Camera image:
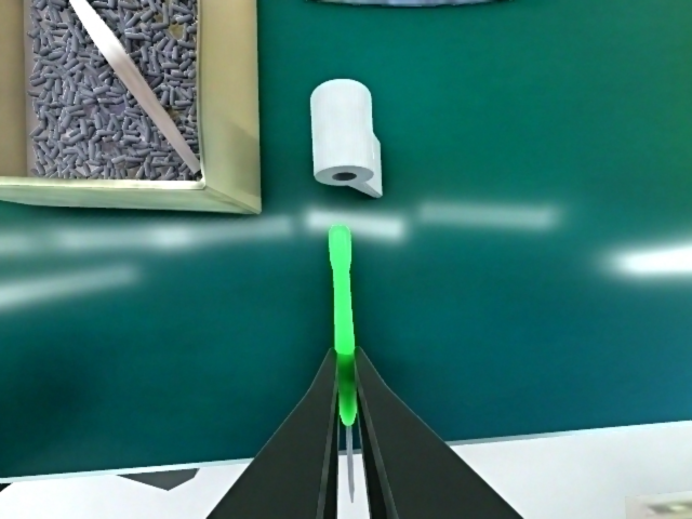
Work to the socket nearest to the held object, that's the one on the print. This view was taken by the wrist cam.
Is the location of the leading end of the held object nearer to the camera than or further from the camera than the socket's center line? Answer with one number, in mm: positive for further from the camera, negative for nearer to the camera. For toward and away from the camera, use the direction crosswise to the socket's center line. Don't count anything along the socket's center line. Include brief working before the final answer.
Leading end at (339, 225), socket at (344, 176)
Gap along the axis ≈ 17.7 mm
Pushed straight in, it lands at (337, 180)
Its miss has a component of 3.0 px further from the camera
Scale that way ≈ 0.85 px/mm
Offset = 3.0 / 0.85 = 3.5 mm
Final answer: 3.5
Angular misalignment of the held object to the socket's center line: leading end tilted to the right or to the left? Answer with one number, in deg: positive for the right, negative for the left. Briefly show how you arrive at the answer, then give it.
Leading end at (339, 225)
50 mm back along its center line: (344, 343)
If it were straight, that would be at (344, 351)
The difference has a component of 0.2 px to the left
At about 2.43 px/mm, that's 0.2 / 2.43 = 0.1 mm
Its tail end leans asin(0.1 / 50) = 0° that way
Final answer: 0
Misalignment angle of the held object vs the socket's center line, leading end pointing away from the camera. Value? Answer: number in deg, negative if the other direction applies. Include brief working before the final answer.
Leading end at (339, 225)
50 mm back along its center line: (344, 343)
If it were straight, that would be at (344, 351)
The difference has a component of 6.6 px further from the camera
At about 0.95 px/mm, that's 6.6 / 0.95 = 6.9 mm
Its tail end leans asin(6.9 / 50) = 8° that way, so its leading end points nearer to the camera
Final answer: -8
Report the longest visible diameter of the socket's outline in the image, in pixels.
25 px
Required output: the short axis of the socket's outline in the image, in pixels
8 px
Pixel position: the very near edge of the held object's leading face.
(339, 225)
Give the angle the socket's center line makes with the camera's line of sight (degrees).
72°
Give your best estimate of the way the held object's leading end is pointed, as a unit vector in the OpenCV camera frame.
[-0.04, -0.99, -0.16]
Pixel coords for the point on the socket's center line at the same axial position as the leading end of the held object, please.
(346, 223)
